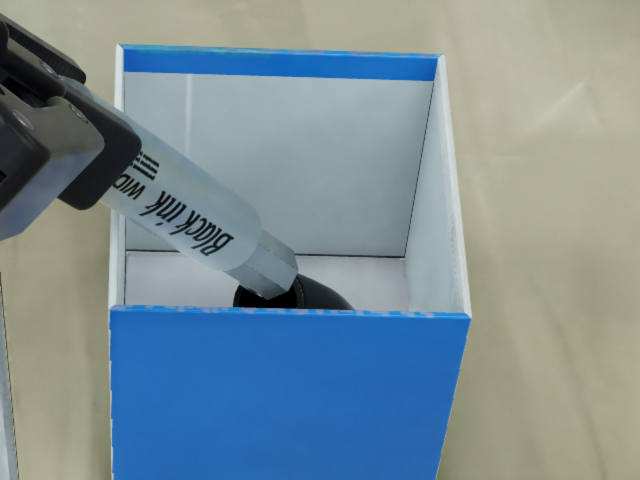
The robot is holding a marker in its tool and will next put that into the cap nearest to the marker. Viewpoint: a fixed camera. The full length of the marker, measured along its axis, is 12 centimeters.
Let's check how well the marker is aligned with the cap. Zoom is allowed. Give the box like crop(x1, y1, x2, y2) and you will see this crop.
crop(140, 170, 370, 400)
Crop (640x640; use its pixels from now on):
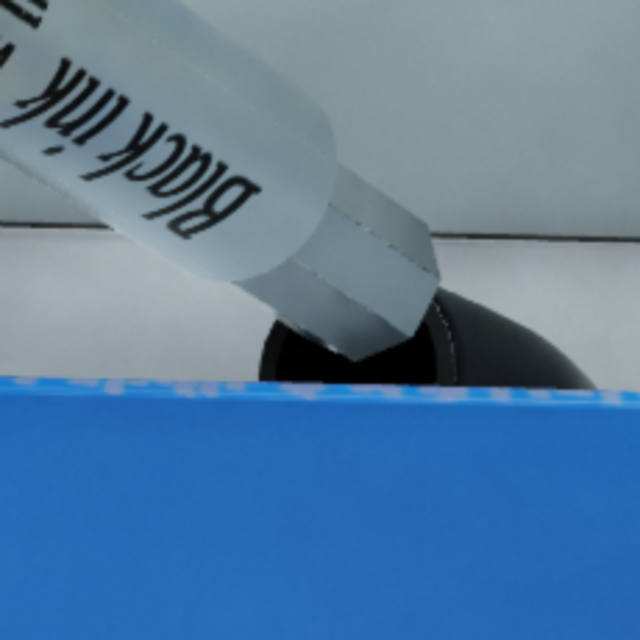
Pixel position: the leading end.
x=367, y=281
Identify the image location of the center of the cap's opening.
x=355, y=373
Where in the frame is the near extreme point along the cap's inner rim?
x=430, y=403
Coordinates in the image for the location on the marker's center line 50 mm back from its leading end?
x=119, y=117
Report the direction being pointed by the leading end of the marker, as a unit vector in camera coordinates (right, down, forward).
[0.43, 0.31, 0.85]
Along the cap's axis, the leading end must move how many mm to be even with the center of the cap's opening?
4 mm
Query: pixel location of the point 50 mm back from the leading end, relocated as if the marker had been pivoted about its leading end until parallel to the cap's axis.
x=122, y=180
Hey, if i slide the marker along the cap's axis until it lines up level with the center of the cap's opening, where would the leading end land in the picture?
x=385, y=288
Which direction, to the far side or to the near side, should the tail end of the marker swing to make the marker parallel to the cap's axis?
Near side
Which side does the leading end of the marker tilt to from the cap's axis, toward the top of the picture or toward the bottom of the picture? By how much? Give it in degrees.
Down, 6°
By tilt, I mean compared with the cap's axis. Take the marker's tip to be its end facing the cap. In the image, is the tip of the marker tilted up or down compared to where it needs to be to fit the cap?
down
